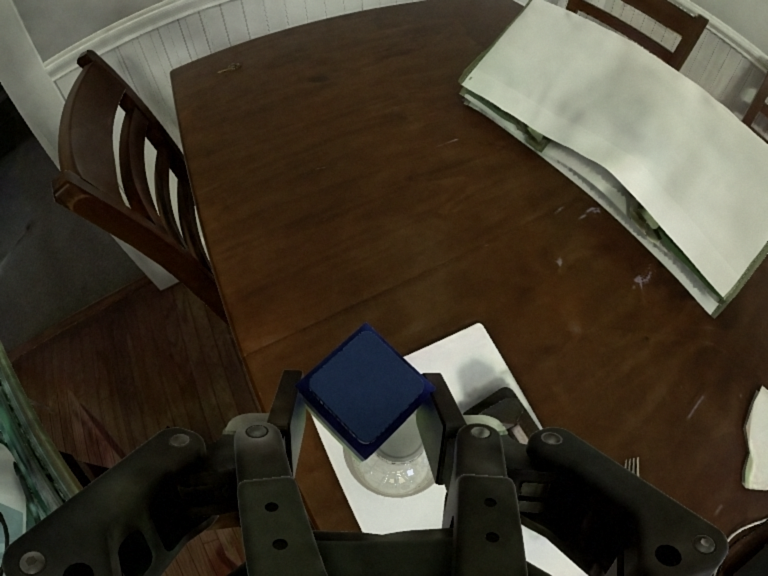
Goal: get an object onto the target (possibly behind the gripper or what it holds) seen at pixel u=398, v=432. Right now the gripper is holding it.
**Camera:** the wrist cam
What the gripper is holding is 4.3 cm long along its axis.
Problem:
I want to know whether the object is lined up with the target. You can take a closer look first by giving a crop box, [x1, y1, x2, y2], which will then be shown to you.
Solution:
[250, 320, 450, 520]
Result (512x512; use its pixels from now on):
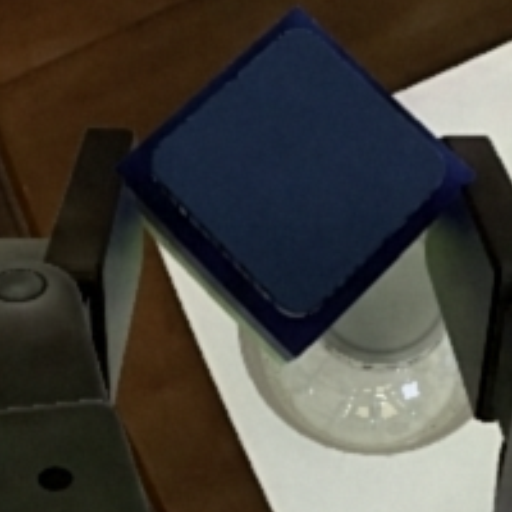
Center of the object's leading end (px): (281, 226)
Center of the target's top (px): (380, 288)
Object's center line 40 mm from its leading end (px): (297, 171)
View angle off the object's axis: 10°
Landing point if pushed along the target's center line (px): (291, 254)
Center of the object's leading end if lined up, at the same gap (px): (384, 265)
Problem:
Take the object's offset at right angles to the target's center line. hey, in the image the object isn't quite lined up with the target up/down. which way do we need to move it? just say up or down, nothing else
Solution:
down
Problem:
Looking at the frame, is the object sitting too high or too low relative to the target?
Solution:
Too high
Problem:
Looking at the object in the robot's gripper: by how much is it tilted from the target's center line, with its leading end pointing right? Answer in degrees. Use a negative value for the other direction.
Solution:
-7
